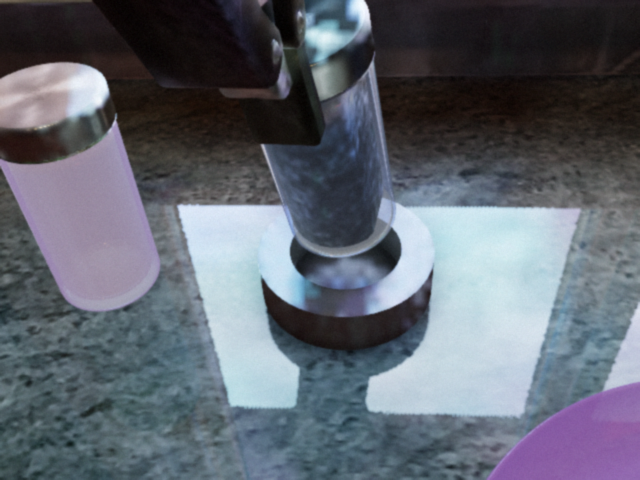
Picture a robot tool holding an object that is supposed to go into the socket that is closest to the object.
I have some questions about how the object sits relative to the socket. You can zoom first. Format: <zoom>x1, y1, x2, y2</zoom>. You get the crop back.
<zoom>230, 90, 480, 340</zoom>
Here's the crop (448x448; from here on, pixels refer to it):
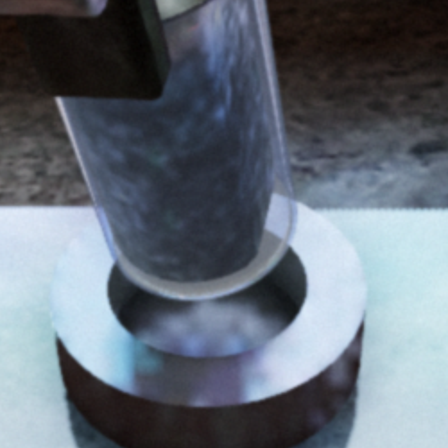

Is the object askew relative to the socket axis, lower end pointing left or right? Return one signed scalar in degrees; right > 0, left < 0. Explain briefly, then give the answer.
Lower end at (203, 229)
30 mm back along its center line: (180, 137)
If it were straight, that would be at (198, 121)
The difference has a component of 19.4 px left
At about 4.84 px/mm, that's 19.4 / 4.84 = 4.0 mm
Its back end leans asin(4.0 / 30) = 8° that way, so its lower end points right
Answer: 8

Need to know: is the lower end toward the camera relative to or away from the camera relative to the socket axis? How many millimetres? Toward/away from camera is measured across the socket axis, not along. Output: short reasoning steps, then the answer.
Lower end at (203, 229), socket at (206, 282)
Gap along the axis ≈ 7.8 mm
Pushed straight in, it lands at (204, 254)
Its miss has a component of 28.0 px away from the camera
Scale that way ≈ 3.03 px/mm
Offset = 28.0 / 3.03 = 9.2 mm
Answer: 9.2 mm away

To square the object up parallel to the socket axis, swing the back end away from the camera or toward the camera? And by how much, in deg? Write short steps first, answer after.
If it were straight, the object would be seen about 48° from end-on
It's seen about 40° from end-on
Its back end leans 48 - 40 = 8° toward the camera, so its lower end points away from the camera
Answer: 8 degrees away
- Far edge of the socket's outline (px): (204, 217)
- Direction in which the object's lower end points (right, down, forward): [0.19, 0.60, 0.78]
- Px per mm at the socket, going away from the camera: 3.1
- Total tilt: 12 degrees
